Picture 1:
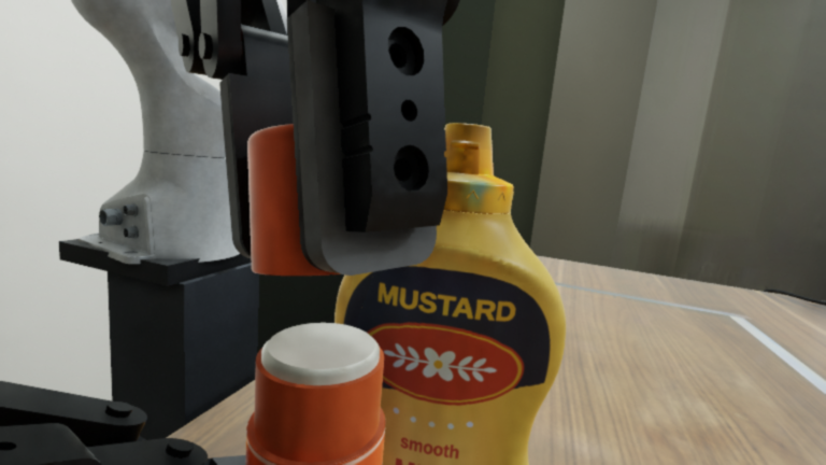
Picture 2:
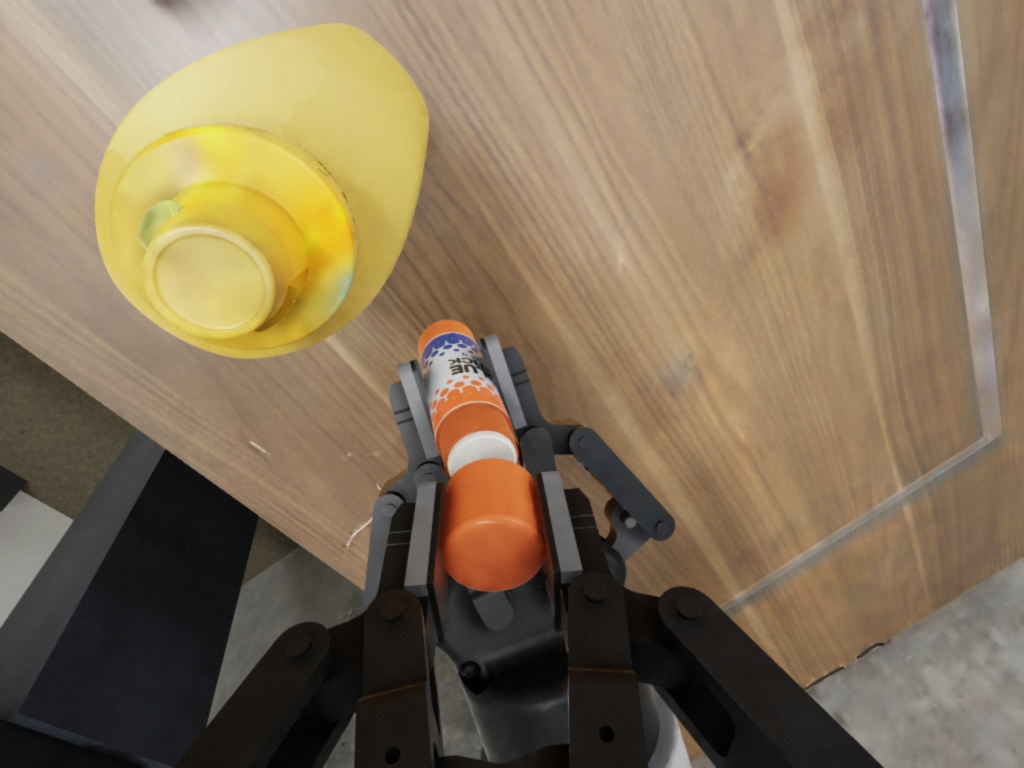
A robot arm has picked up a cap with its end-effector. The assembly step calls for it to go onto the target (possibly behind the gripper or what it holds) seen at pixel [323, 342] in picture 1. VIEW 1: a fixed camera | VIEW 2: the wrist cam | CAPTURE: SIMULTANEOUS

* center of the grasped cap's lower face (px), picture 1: x=327, y=266
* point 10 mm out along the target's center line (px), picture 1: x=325, y=294
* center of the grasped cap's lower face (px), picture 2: x=491, y=494
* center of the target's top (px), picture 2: x=483, y=464
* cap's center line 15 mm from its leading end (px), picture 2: x=492, y=531
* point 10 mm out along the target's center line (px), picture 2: x=490, y=484
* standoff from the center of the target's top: 15.5 mm
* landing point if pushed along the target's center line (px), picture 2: x=481, y=464
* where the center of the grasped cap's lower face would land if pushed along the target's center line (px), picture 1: x=323, y=341

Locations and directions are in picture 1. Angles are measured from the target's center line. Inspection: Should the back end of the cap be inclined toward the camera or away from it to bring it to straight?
The back end should be inclined 9.1° toward the camera.

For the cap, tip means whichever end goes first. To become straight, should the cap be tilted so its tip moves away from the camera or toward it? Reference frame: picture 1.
It should be tilted so its tip moves away from the camera.

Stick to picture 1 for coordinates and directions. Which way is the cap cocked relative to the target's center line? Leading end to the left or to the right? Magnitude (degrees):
4.9 deg right

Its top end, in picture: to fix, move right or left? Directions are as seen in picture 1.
right

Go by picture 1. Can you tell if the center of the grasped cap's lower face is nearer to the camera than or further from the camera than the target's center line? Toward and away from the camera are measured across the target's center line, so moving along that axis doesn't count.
further

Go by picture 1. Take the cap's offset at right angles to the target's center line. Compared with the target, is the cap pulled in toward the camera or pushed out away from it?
Pushed out

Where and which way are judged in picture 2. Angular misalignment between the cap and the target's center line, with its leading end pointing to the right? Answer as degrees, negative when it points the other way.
10.2
